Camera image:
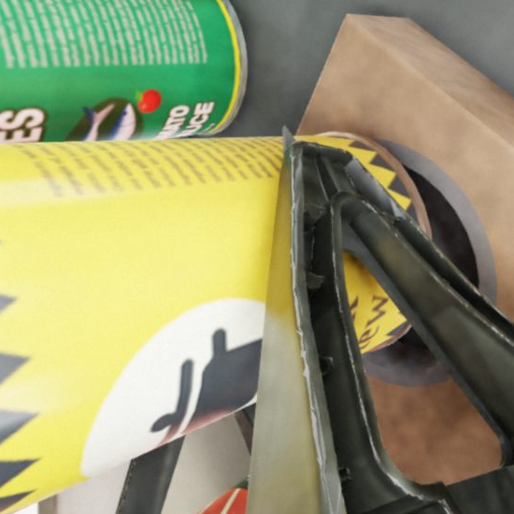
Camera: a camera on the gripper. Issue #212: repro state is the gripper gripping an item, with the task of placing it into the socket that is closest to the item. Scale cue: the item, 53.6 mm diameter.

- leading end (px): (343, 243)
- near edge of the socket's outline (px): (466, 231)
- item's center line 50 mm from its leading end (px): (153, 287)
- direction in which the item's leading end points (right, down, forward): [0.67, -0.16, 0.72]
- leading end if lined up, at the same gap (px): (366, 273)
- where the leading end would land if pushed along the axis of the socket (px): (354, 238)
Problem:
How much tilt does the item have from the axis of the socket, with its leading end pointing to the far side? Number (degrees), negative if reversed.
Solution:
0
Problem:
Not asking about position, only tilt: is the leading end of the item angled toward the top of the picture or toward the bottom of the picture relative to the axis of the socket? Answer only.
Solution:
down
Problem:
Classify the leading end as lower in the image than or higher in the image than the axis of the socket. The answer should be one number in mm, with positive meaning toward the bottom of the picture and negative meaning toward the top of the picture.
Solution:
-9.0
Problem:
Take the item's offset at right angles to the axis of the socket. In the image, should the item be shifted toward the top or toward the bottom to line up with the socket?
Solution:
Toward the bottom
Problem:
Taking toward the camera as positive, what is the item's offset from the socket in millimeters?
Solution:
-2.8 mm
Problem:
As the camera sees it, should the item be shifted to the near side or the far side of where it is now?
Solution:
the near side
